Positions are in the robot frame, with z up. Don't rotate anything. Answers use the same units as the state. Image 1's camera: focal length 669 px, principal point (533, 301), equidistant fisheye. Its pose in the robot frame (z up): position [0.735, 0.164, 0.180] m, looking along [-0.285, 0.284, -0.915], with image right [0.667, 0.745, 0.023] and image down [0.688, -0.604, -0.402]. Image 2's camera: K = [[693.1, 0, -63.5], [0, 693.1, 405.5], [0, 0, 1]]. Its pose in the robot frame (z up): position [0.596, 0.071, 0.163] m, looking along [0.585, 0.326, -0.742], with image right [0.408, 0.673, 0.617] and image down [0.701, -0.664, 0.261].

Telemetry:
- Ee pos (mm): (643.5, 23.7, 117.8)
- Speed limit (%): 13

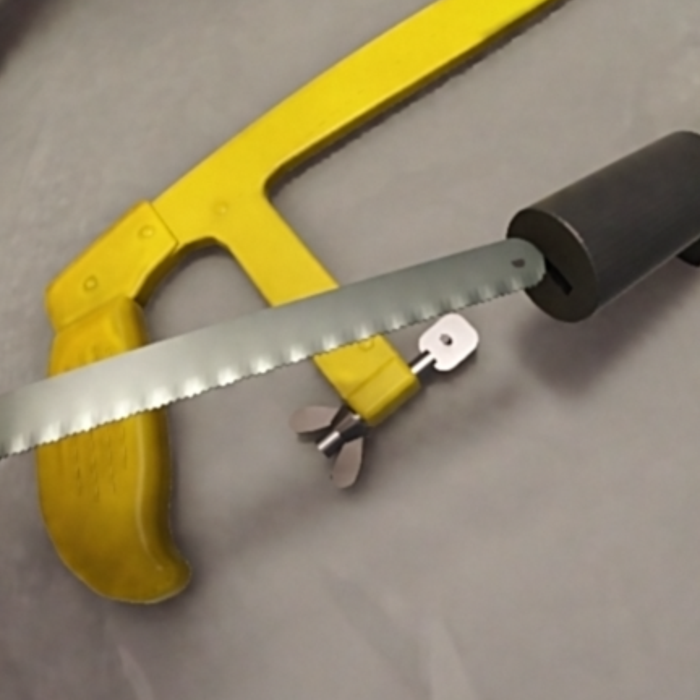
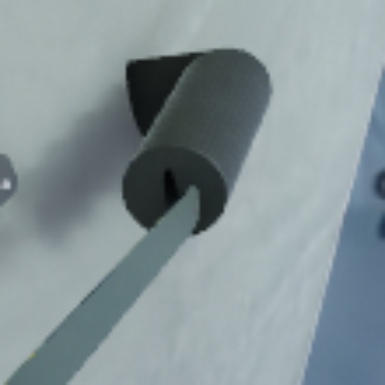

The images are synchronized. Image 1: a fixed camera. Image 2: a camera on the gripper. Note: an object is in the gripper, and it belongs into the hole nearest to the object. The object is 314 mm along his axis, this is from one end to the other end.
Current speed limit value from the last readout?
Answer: 13%

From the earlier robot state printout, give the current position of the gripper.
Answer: (643.5, 23.7, 117.8)

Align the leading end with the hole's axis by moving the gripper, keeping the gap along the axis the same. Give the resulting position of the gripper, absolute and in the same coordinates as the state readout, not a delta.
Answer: (643.2, 21.3, 110.1)
